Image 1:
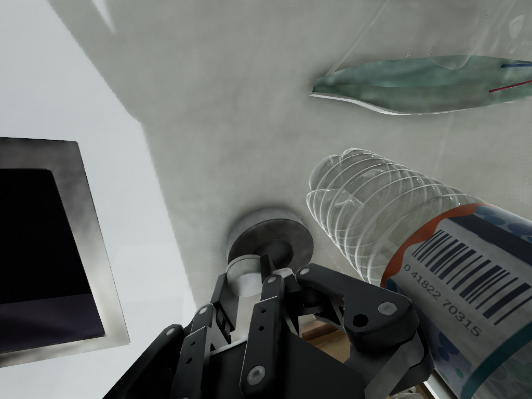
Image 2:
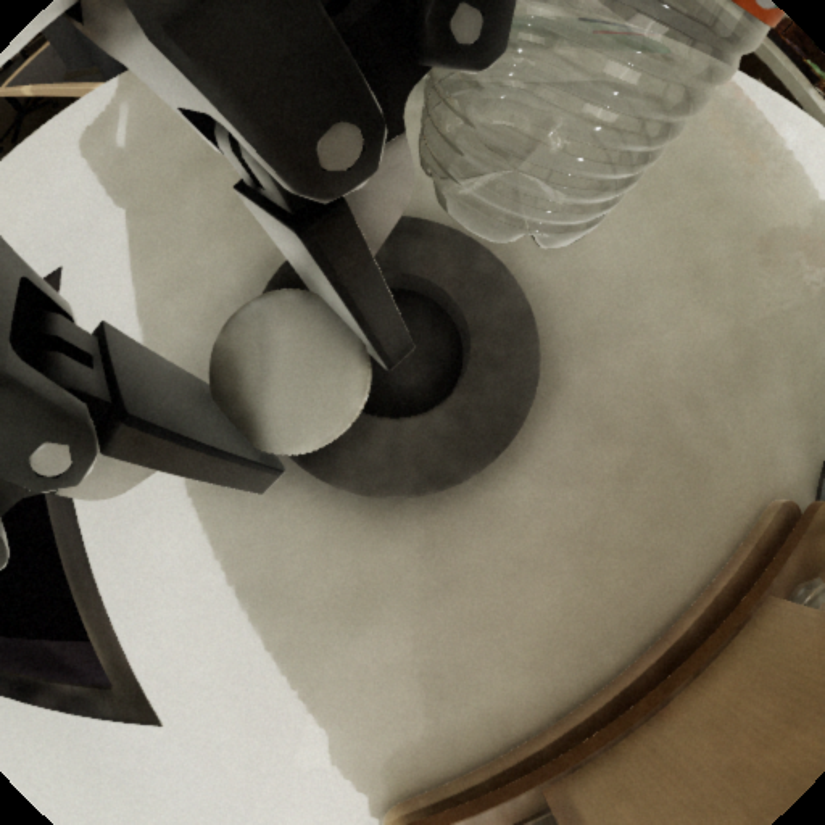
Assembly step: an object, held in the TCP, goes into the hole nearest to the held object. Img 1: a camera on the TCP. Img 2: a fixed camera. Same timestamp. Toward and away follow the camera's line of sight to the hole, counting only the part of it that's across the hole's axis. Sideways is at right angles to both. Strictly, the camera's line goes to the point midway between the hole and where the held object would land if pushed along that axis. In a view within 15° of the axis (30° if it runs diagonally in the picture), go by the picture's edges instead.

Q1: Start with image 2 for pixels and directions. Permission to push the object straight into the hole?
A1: No. Tilt the object's back end 9° away from the camera, pivoting on its leading end. Move the object 2.2 cm right. Then push it straight in.
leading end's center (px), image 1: (246, 268)
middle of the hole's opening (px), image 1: (272, 257)
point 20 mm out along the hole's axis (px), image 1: (280, 275)
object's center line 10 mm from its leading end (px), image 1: (248, 279)
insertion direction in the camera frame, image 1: [-0.24, -0.44, 0.87]
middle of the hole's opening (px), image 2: (394, 341)
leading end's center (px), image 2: (299, 374)
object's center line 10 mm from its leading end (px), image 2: (289, 372)
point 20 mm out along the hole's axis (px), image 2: (396, 307)
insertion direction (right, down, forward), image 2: [-0.07, 0.11, 0.99]
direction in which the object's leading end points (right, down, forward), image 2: [-0.10, -0.05, 0.99]
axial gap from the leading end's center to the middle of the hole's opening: 0.6 cm
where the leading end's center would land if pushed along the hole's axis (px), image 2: (305, 379)
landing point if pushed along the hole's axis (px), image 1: (245, 263)

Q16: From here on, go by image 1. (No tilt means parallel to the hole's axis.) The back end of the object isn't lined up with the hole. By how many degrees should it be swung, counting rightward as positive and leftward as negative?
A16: +4°

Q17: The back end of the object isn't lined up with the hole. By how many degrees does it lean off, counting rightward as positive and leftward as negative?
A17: -4°
